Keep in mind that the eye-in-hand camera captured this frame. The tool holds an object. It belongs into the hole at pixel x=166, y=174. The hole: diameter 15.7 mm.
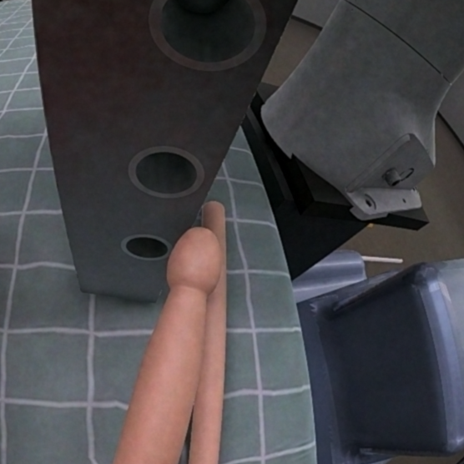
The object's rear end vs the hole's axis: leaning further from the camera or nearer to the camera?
further
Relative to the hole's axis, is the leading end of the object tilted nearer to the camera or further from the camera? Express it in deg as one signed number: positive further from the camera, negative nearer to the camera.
-4
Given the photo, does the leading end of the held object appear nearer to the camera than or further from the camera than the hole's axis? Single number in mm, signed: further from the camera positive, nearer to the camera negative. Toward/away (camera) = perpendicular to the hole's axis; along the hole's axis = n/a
13.6
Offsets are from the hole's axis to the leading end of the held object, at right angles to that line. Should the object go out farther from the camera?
No
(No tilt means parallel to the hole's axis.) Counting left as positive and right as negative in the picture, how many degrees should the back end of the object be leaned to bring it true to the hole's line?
-9°
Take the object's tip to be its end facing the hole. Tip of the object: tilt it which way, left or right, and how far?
9° to the left
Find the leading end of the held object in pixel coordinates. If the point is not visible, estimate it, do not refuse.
[202, 230]
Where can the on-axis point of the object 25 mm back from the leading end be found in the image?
[183, 316]
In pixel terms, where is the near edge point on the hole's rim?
[165, 151]
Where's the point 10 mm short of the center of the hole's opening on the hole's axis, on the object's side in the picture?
[162, 204]
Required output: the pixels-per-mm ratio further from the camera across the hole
2.7
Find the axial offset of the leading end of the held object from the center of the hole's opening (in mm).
7.9
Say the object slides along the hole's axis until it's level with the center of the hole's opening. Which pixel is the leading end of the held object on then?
[202, 208]
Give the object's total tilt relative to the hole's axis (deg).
10
